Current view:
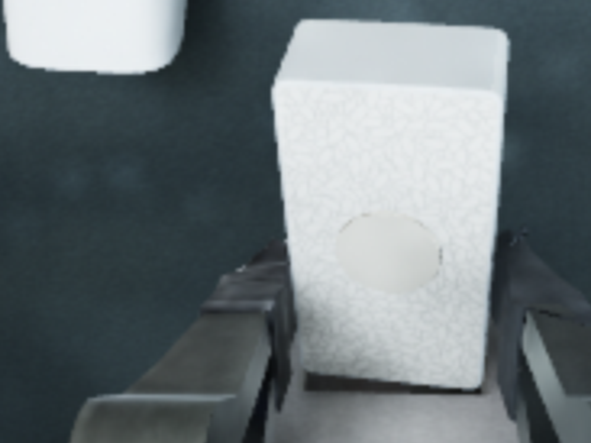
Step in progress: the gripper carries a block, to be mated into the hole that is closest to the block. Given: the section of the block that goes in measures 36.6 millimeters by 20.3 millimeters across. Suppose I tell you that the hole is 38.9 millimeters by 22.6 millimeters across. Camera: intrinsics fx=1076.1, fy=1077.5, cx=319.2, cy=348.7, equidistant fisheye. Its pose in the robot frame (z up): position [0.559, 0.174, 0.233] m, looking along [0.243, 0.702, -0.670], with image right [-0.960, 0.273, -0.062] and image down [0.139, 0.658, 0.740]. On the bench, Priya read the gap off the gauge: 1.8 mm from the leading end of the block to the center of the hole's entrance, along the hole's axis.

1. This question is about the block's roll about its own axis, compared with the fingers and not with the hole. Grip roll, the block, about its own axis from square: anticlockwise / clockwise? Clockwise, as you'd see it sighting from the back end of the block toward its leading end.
clockwise
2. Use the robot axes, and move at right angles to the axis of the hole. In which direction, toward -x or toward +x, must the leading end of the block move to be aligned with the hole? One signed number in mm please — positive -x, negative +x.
0
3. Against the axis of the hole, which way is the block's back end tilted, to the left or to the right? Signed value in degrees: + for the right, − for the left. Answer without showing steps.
-1
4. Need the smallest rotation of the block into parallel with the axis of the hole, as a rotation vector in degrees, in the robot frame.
[0, 0, -1]
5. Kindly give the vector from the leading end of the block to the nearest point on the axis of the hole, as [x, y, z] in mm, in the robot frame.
[0.5, -0.1, 0.1]
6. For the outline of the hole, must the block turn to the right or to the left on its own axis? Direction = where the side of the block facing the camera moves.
right
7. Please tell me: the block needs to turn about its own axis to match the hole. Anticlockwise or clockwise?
anticlockwise
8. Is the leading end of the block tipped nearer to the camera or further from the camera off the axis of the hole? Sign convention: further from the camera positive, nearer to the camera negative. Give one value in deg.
0
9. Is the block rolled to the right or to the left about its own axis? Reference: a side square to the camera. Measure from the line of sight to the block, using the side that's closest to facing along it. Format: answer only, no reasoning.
left
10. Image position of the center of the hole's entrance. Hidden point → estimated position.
(394, 351)
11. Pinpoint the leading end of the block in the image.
(397, 345)
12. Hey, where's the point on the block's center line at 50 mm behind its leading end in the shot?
(397, 150)
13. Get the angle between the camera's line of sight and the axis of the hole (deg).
42 degrees
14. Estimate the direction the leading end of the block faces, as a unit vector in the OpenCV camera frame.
[0.05, 0.68, 0.73]
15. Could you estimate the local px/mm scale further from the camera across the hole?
3.6
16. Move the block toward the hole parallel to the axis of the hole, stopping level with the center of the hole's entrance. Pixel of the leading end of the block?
(396, 351)
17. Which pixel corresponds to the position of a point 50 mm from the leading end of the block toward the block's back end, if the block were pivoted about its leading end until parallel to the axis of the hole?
(401, 151)
